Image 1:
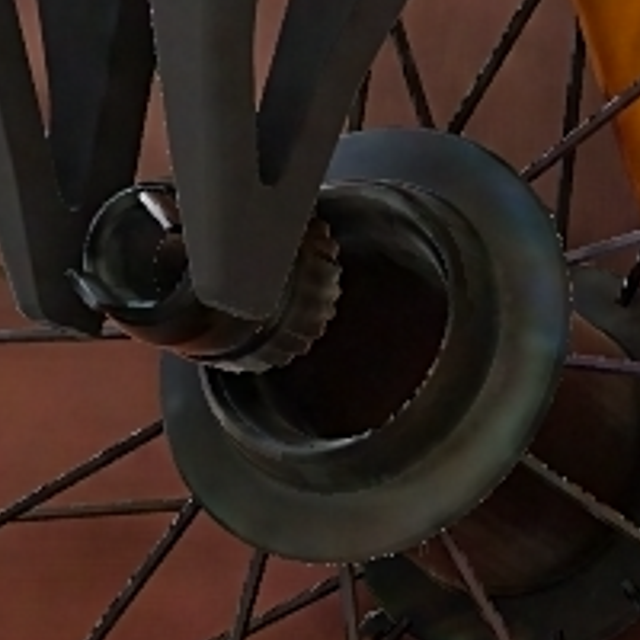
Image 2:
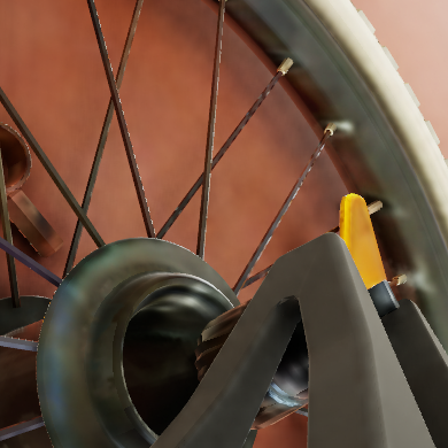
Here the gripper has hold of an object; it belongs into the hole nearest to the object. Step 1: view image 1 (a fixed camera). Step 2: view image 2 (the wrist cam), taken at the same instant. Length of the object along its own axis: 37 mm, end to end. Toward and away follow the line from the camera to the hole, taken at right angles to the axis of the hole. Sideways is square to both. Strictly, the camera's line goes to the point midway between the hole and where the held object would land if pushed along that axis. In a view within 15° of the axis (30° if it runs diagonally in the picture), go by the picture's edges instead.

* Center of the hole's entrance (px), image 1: (327, 317)
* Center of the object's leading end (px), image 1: (266, 280)
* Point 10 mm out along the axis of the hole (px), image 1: (290, 291)
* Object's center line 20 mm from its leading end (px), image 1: (188, 264)
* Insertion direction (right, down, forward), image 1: [0.41, 0.33, 0.85]
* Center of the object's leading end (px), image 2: (231, 376)
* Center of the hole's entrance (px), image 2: (192, 362)
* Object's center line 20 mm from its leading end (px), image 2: (307, 335)
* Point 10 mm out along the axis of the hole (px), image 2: (225, 352)
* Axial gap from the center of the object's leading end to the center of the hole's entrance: 8 mm
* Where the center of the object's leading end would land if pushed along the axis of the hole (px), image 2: (205, 384)
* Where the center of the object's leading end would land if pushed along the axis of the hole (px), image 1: (296, 302)

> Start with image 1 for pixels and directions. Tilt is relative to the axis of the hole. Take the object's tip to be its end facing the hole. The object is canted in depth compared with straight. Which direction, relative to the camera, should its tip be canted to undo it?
Toward the camera

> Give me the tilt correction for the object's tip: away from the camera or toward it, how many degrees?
Toward the camera, 9°

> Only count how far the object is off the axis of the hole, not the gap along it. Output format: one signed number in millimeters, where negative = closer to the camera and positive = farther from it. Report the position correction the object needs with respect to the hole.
-5

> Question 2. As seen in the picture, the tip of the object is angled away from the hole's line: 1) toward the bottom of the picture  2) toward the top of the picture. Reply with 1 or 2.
2

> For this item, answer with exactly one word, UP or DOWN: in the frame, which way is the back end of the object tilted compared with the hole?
DOWN

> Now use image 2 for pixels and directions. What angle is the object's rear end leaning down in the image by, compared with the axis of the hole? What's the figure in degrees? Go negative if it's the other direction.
-11

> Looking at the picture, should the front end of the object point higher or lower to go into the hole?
higher
